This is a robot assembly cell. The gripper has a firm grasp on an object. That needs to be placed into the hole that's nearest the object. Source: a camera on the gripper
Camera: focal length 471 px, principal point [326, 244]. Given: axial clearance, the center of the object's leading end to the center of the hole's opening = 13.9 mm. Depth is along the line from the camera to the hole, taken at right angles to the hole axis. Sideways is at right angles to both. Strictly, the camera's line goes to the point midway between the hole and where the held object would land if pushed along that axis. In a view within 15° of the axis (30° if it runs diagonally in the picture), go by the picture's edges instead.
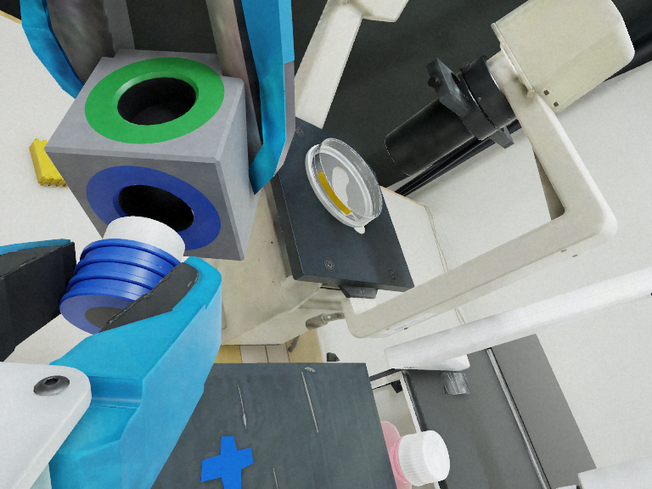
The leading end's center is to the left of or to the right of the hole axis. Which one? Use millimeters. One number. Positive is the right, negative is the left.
0.9
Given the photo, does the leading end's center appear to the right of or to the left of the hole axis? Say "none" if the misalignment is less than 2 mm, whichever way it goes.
none
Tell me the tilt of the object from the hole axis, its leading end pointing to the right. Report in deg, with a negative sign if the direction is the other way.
-2
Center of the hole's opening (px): [155, 212]
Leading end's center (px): [147, 238]
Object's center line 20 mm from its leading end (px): [133, 278]
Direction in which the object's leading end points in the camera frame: [0.06, -0.81, 0.58]
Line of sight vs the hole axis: 56°
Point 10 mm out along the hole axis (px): [148, 230]
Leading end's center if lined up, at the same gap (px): [145, 237]
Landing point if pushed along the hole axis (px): [157, 213]
